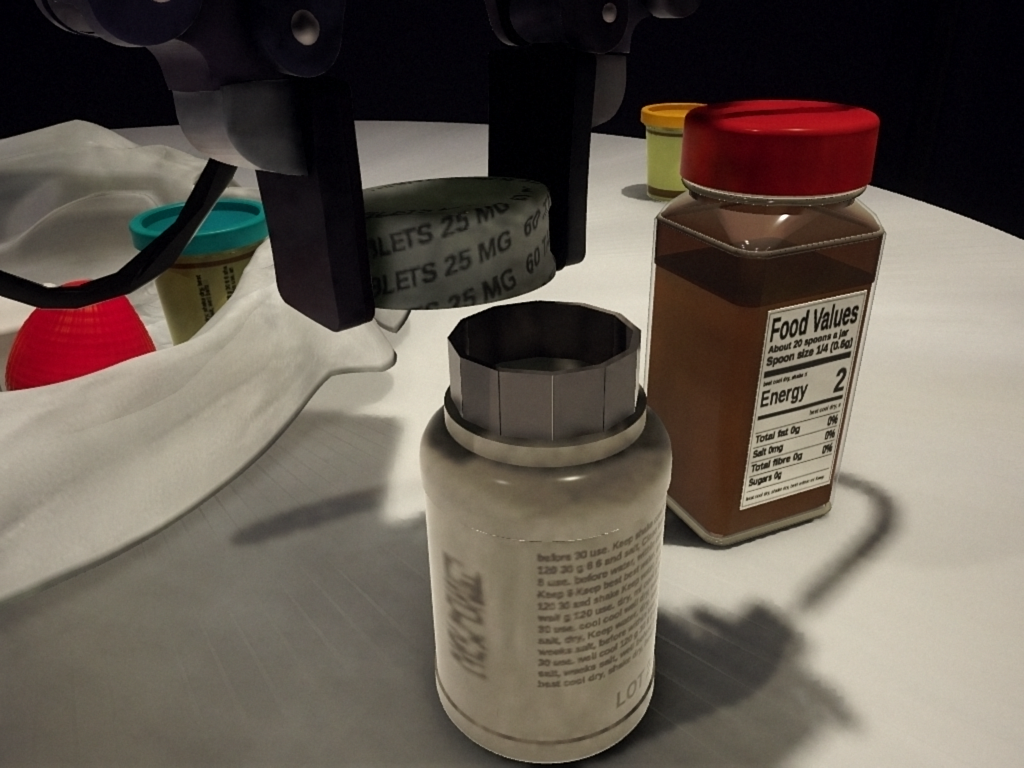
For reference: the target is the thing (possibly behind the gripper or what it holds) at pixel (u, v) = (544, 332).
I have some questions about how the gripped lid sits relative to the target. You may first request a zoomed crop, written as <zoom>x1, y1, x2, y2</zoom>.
<zoom>220, 0, 820, 600</zoom>
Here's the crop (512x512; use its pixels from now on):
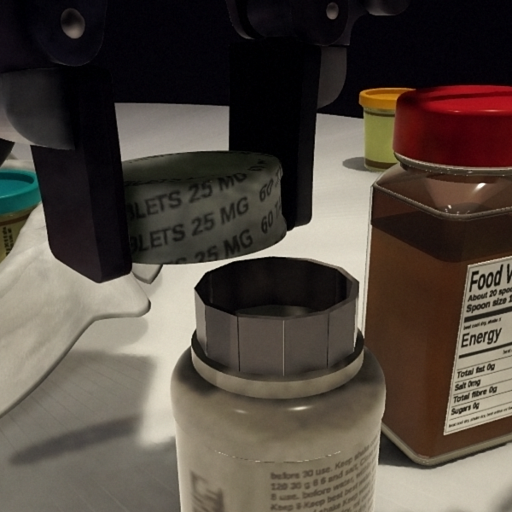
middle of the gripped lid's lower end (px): (193, 236)
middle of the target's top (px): (277, 284)
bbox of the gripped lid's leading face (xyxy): [99, 214, 286, 264]
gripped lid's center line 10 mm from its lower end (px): (189, 189)
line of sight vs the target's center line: 66.8°
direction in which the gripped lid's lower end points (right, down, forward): [0.06, 0.92, 0.38]
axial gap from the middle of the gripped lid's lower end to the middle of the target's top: 7 mm
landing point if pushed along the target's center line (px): (195, 267)
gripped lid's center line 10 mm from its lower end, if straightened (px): (191, 190)
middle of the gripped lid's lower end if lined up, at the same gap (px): (277, 251)
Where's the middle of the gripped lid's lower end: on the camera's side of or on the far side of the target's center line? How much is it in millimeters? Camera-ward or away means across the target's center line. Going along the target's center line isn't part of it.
10 mm to the far side
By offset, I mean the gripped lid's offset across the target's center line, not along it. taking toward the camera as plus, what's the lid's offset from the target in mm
-10 mm
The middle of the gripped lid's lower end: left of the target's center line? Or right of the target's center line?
left
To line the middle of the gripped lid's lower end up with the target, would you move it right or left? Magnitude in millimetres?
17 mm right
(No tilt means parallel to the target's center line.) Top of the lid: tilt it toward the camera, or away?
Toward
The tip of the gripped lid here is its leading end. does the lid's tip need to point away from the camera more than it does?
yes
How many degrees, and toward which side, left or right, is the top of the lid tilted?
2.6 degrees, left
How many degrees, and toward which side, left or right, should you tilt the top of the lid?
2.6 degrees, right
